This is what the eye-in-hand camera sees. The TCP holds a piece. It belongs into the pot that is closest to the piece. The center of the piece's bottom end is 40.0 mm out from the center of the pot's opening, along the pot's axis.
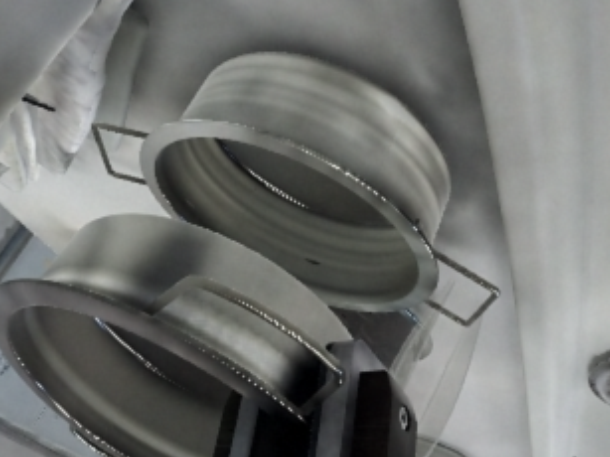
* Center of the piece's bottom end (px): (211, 330)
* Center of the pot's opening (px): (280, 232)
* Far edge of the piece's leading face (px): (183, 384)
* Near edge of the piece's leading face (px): (254, 246)
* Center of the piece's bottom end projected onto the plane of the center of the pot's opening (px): (275, 206)
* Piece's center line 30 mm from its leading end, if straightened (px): (157, 432)
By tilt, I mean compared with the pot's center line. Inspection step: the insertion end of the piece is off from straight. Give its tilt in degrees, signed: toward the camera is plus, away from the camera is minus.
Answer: -15°
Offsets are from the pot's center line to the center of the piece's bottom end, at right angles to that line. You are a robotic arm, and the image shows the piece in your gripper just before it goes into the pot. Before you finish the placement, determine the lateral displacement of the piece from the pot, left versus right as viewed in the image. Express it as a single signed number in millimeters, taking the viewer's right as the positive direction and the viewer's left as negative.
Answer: -5 mm
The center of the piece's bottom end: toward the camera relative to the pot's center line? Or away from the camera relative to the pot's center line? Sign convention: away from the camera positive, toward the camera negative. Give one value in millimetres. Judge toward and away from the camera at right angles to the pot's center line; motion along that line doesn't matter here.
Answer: -15
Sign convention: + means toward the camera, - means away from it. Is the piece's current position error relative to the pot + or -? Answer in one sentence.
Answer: The error is +.
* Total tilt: 15 degrees
